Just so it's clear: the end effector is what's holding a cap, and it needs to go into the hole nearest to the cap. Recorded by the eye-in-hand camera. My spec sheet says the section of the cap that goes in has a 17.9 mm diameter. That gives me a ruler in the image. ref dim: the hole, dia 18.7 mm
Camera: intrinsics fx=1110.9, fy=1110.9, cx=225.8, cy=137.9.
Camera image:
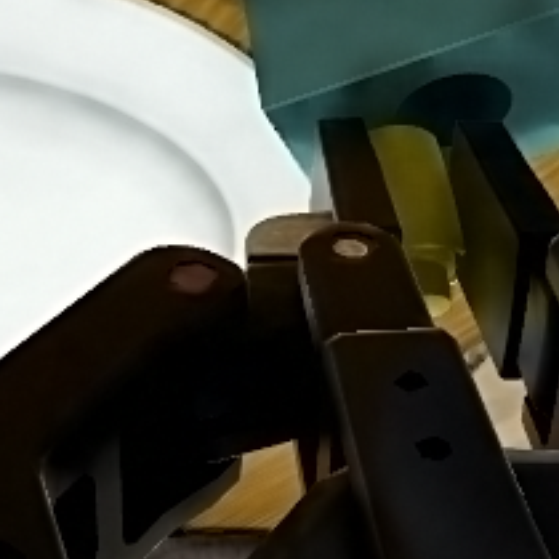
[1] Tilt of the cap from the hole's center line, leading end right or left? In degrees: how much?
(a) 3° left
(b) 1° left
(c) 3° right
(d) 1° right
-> c
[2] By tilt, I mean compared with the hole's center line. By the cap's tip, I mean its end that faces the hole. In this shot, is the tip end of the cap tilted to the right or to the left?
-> It's tilted to the right.
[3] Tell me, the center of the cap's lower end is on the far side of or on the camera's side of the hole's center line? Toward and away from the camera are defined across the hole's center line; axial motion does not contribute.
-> far side
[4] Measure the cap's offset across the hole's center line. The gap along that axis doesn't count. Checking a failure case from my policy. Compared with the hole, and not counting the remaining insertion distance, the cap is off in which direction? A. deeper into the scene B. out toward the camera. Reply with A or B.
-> A
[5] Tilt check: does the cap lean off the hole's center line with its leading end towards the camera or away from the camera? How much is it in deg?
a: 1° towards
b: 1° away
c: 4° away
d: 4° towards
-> d
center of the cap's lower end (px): (389,150)
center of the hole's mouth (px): (453,111)
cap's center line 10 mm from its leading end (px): (399,205)
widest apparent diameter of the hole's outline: 121 px
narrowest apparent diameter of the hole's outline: 69 px
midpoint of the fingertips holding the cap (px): (401,173)
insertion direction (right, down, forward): [-0.11, -0.80, 0.59]
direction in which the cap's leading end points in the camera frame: [-0.08, -0.84, 0.53]
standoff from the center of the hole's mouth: 2.8 mm
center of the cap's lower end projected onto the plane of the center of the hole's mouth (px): (385,136)
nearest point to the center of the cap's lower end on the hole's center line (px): (457,126)
